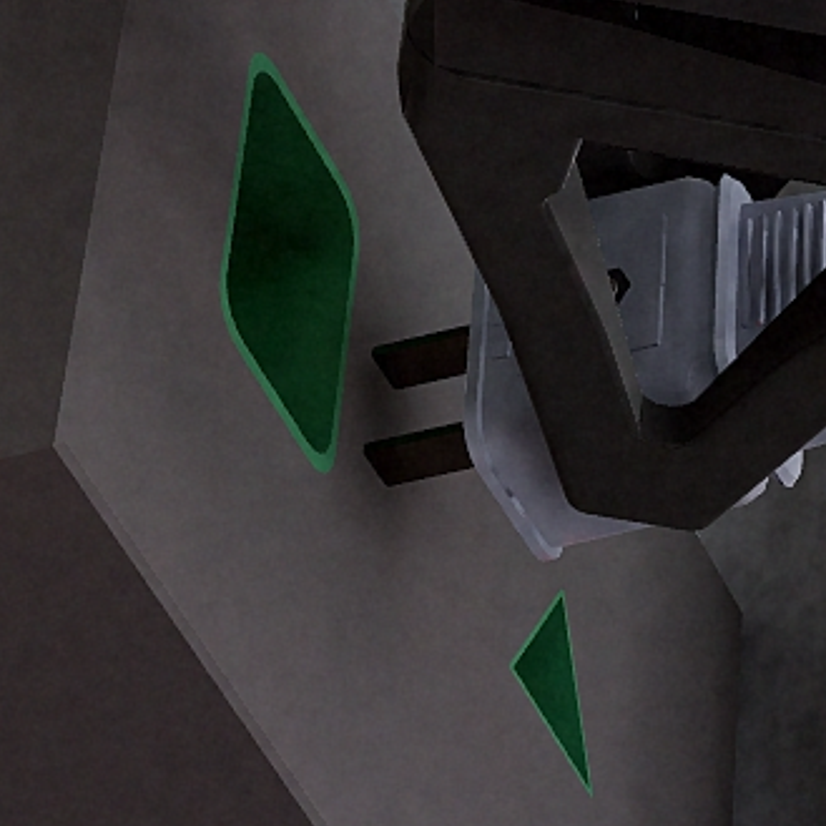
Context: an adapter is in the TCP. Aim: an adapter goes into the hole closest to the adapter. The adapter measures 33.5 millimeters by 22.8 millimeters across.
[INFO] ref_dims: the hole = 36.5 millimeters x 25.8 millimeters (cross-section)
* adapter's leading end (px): [378, 417]
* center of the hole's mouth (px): [292, 261]
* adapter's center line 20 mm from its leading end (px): [554, 376]
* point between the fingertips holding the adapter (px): [631, 390]
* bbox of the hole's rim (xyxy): [221, 51, 357, 473]
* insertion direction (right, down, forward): [-0.92, 0.22, 0.34]
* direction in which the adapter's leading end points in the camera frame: [-0.91, 0.22, 0.35]
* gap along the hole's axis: 1 mm
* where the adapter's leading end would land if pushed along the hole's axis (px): [371, 418]
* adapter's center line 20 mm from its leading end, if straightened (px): [554, 376]
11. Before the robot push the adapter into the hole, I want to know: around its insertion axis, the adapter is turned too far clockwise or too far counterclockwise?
Too far counterclockwise
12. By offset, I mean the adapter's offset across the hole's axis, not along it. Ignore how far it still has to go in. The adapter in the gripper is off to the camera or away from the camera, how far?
Away from the camera, 12 mm.
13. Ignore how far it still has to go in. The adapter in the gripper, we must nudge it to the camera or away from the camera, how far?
To the camera, 12 mm.
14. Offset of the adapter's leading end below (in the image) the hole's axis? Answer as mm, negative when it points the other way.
18
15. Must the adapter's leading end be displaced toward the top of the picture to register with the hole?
yes
